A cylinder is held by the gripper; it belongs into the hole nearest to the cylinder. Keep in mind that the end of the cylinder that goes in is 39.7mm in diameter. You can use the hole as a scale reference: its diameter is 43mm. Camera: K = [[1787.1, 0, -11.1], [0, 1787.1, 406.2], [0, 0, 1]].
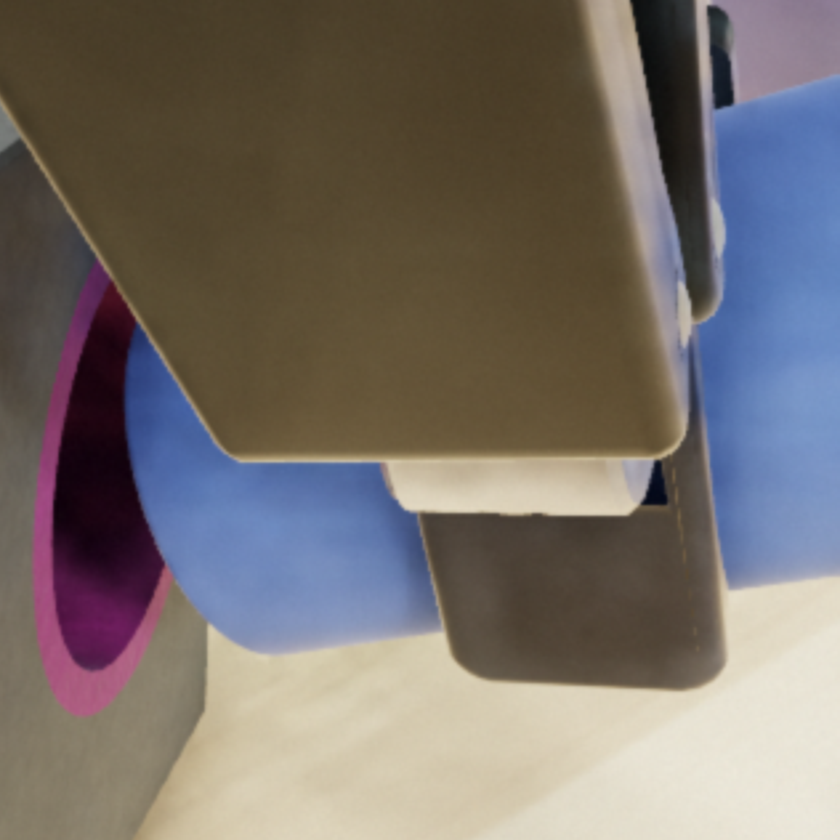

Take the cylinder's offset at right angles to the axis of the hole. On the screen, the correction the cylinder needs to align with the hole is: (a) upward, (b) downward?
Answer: (b) downward
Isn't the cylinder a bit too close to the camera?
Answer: No
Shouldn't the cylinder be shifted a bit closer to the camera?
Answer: Yes
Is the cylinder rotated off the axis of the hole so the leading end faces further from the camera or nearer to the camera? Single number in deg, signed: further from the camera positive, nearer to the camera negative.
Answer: 18.3
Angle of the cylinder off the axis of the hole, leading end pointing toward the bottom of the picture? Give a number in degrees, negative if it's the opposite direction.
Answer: 19.7
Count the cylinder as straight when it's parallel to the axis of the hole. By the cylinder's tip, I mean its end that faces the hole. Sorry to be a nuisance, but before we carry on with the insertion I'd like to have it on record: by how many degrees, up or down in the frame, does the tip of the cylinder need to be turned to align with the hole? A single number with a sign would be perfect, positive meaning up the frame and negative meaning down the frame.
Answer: +19.7°
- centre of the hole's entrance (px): (131, 456)
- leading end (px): (235, 460)
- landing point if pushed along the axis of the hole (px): (146, 446)
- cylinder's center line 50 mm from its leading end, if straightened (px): (781, 548)
